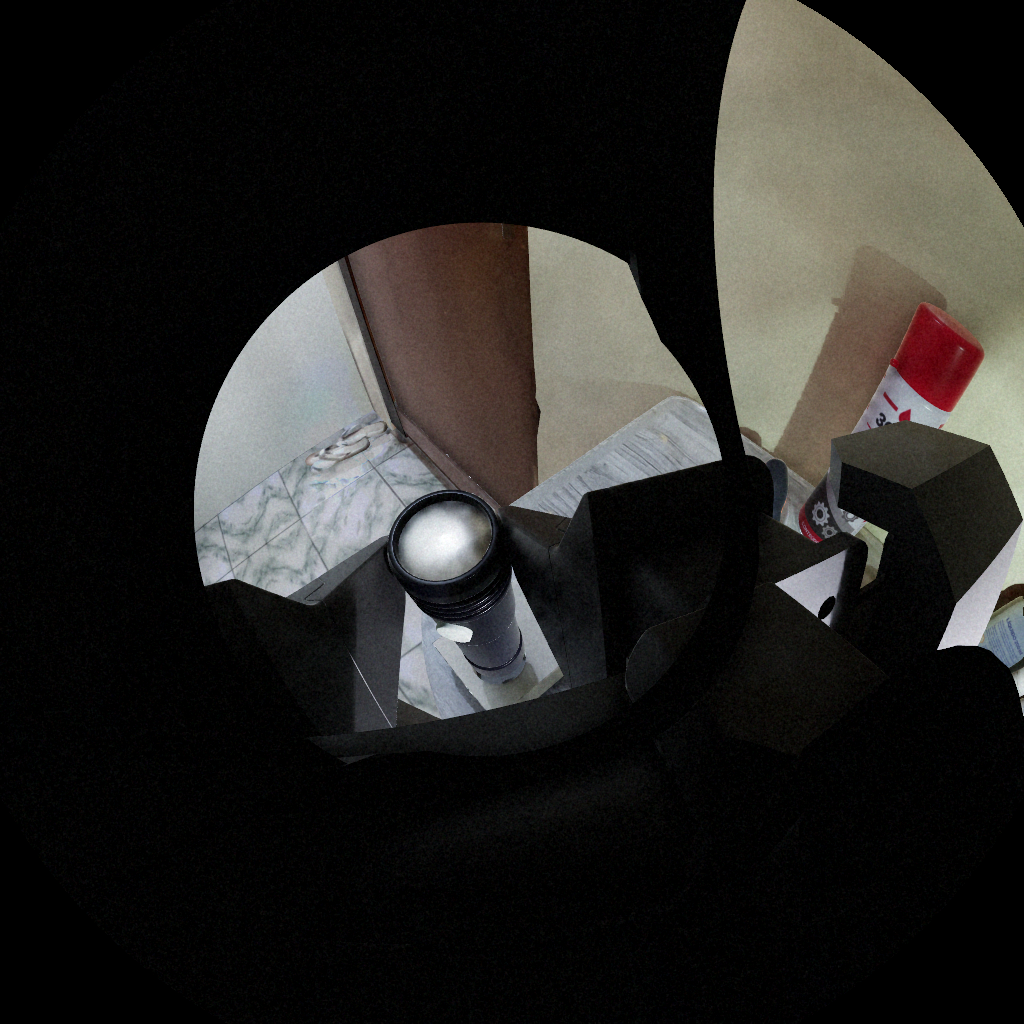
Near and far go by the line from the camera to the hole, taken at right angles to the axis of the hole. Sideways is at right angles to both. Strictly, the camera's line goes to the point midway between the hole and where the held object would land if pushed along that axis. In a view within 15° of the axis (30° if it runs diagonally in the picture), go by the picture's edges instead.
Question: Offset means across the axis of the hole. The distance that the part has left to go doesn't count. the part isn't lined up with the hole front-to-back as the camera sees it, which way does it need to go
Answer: back, away from the camera
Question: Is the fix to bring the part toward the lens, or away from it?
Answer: Away from the lens, 2 mm.
